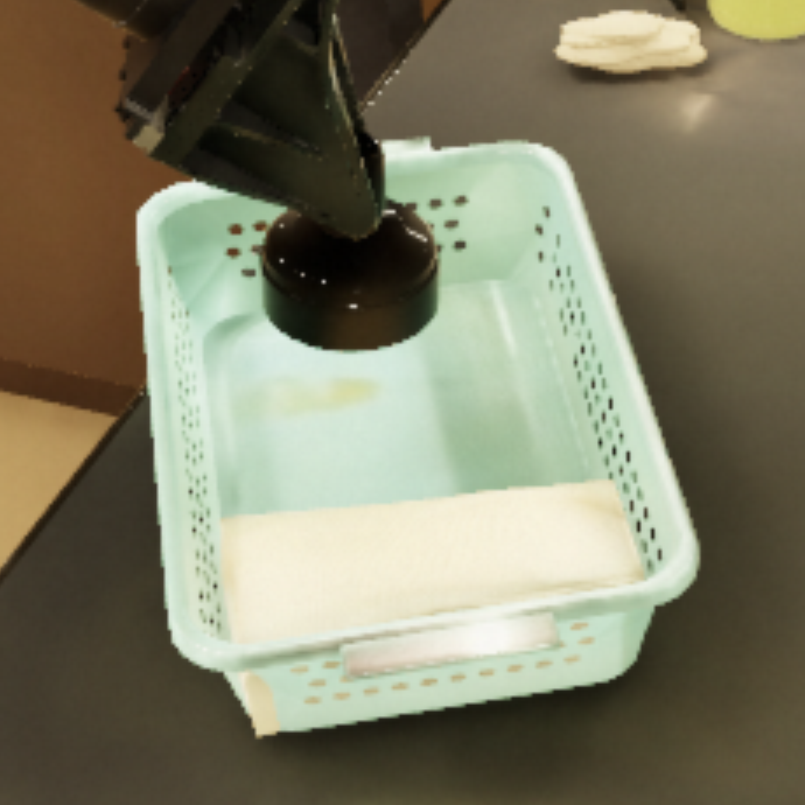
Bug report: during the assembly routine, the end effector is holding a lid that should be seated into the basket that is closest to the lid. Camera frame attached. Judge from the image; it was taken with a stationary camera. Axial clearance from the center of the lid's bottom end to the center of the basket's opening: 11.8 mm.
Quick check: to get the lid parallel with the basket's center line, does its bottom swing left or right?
right
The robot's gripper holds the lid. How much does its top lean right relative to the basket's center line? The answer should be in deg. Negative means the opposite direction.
4
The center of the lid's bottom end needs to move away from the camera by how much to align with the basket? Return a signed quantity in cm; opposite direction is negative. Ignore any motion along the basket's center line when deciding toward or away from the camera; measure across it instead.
-2.59
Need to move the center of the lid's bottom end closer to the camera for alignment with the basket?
yes
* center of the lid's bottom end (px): x=351, y=299
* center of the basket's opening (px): x=392, y=363
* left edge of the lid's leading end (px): x=262, y=303
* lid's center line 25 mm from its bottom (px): x=349, y=244
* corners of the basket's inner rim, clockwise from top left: x=145, y=192, x=549, y=141, x=694, y=574, x=187, y=653
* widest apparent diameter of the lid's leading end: 177 px
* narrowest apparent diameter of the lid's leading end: 106 px
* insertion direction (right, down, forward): [0.01, 0.73, 0.68]
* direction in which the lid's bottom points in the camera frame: [-0.06, 0.73, 0.68]
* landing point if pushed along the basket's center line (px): x=354, y=324
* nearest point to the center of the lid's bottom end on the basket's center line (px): x=389, y=338
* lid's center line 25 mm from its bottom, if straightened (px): x=344, y=244
